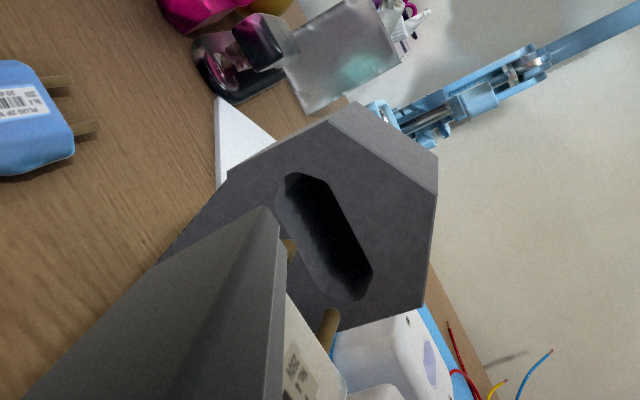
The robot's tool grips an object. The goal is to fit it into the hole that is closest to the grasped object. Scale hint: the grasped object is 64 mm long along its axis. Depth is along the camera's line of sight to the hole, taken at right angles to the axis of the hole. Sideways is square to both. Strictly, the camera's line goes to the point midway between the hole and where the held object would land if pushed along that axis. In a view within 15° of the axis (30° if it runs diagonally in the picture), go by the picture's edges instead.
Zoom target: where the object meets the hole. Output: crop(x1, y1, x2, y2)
crop(220, 90, 530, 400)
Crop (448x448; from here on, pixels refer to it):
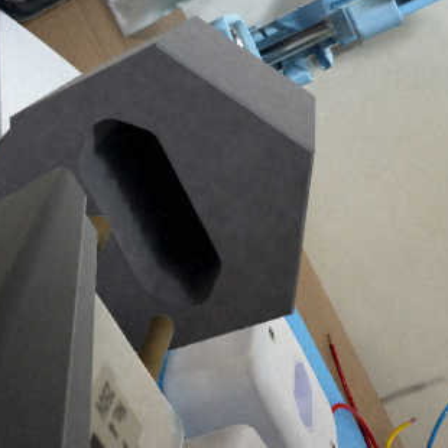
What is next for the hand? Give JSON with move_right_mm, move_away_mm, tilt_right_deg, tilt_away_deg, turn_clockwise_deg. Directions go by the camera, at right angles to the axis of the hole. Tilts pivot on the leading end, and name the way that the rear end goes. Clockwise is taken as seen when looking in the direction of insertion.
{"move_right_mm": -2.2, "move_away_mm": 0.1, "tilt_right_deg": -3, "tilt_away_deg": -5, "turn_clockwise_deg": 0}
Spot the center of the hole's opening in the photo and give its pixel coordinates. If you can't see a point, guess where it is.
(149, 216)
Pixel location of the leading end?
(133, 272)
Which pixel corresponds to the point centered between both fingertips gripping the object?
(102, 403)
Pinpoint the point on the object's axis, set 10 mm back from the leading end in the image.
(114, 313)
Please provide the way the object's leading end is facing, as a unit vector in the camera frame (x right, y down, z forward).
[0.25, -0.42, 0.87]
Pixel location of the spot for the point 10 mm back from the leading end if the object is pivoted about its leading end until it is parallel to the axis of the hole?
(114, 307)
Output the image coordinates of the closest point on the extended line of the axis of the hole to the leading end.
(120, 265)
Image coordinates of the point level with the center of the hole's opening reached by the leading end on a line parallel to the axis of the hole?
(160, 221)
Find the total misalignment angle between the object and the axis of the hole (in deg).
6
